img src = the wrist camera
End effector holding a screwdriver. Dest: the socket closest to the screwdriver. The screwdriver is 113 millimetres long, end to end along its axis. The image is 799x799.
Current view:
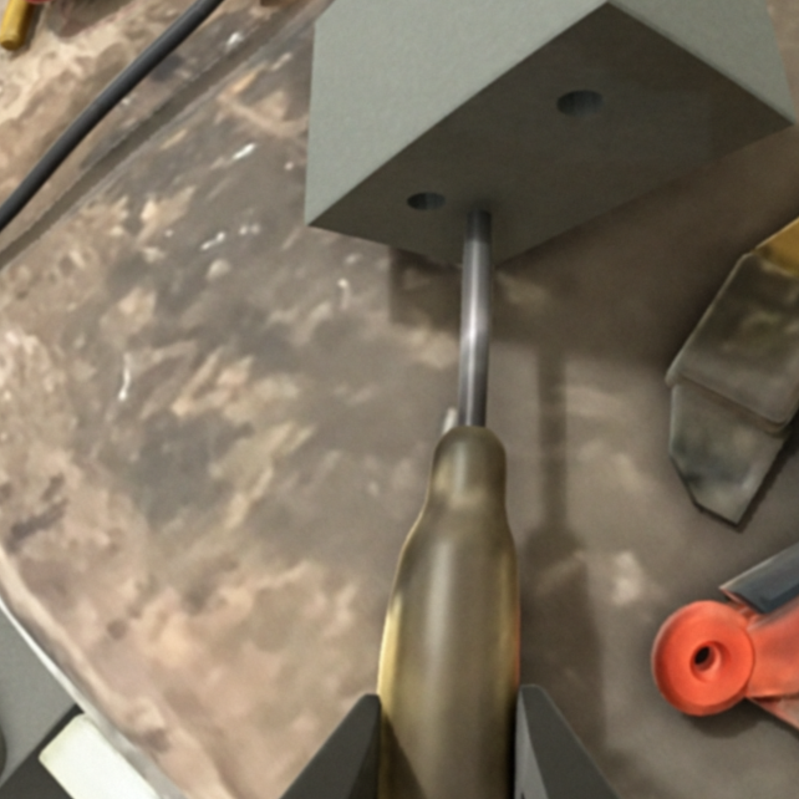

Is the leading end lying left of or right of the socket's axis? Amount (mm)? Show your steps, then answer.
Leading end at (479, 212), socket at (426, 201)
Gap along the axis ≈ 0.8 mm
Pushed straight in, it lands at (479, 207)
Its miss has a component of 52.3 px right
Scale that way ≈ 6.15 px/mm
Offset = 52.3 / 6.15 = 8.5 mm
So: Right, 8.5 mm
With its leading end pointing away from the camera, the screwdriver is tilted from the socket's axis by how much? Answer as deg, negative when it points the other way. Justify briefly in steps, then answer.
If it were straight, the screwdriver would be seen about 64° from end-on
It's seen about 58° from end-on
Its rear end leans 64 - 58 = 6° closer to the camera, so its leading end points farther from the camera
So: 6
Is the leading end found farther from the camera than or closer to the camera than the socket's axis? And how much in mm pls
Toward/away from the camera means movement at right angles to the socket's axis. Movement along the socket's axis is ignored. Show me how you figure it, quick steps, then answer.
Leading end at (479, 212), socket at (426, 201)
Gap along the axis ≈ 0.8 mm
Pushed straight in, it lands at (479, 207)
Its miss has a component of 7.9 px farther from the camera
Scale that way ≈ 2.74 px/mm
Offset = 7.9 / 2.74 = 2.9 mm
So: Farther, 2.9 mm
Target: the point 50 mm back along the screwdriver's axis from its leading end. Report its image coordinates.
(471, 515)
